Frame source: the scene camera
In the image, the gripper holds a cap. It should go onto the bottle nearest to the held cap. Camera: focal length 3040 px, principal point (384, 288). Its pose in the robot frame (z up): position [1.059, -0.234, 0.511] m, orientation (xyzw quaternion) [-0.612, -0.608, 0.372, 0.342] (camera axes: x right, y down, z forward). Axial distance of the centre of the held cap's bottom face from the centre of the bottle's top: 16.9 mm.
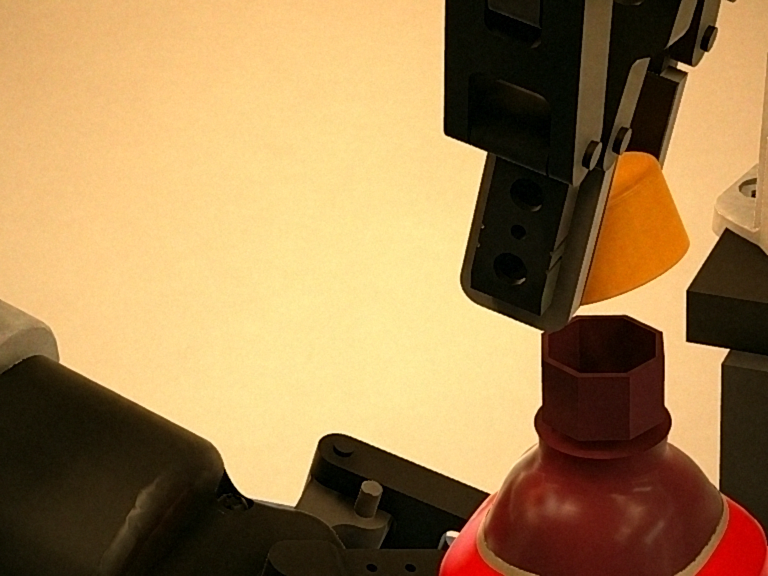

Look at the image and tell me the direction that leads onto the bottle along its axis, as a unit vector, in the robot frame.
[0.00, 0.00, -1.00]
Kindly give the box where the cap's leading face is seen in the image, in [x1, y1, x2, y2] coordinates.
[537, 232, 690, 309]
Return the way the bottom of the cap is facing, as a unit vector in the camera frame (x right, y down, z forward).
[0.37, 0.88, 0.30]
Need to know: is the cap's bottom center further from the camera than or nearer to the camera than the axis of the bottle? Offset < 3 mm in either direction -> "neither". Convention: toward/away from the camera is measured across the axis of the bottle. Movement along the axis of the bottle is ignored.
neither
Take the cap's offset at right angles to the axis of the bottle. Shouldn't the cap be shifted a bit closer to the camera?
No
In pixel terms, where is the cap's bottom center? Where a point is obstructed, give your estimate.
(613, 270)
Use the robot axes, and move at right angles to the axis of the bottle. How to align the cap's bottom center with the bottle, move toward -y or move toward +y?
-y
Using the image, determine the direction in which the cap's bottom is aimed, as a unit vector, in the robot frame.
[0.17, 0.33, -0.93]
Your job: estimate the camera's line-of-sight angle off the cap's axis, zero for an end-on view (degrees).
71 degrees
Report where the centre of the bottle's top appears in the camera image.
(602, 345)
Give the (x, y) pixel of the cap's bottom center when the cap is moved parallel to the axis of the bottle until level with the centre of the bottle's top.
(614, 348)
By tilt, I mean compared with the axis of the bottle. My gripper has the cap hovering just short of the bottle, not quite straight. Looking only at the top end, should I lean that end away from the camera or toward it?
Toward the camera.
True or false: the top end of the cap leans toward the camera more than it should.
False
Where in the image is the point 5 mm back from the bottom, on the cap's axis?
(604, 246)
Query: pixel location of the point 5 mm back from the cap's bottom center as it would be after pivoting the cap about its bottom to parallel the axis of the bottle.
(613, 246)
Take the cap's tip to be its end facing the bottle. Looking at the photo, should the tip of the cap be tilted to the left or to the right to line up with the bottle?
To the left.
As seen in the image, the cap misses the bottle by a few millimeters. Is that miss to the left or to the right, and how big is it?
To the right, 2 mm
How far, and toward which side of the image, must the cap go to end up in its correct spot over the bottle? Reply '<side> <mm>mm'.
left 2mm
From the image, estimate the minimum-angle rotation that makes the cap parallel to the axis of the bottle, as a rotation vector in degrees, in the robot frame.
[-19, 10, 0]
